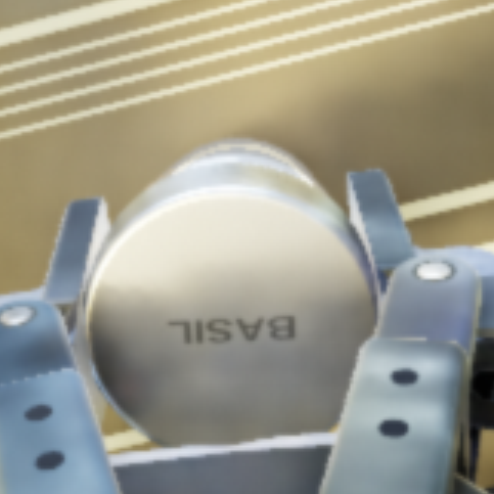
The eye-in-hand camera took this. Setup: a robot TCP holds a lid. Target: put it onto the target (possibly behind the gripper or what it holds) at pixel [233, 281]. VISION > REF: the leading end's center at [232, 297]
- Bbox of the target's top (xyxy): [112, 160, 355, 399]
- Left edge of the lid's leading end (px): [92, 296]
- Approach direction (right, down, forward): [0.03, -0.14, 0.99]
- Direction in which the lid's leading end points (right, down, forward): [0.03, -0.35, 0.94]
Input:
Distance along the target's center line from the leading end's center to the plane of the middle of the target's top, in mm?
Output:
Unclear from nearly end-on: probably 7 to 26 mm. A side view would help.
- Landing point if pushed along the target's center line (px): [234, 281]
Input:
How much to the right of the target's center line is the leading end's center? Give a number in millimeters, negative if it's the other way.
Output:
0.1
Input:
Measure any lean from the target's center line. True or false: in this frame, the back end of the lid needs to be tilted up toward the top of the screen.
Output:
True
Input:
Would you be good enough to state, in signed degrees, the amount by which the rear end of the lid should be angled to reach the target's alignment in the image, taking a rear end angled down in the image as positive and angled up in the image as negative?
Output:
-12°
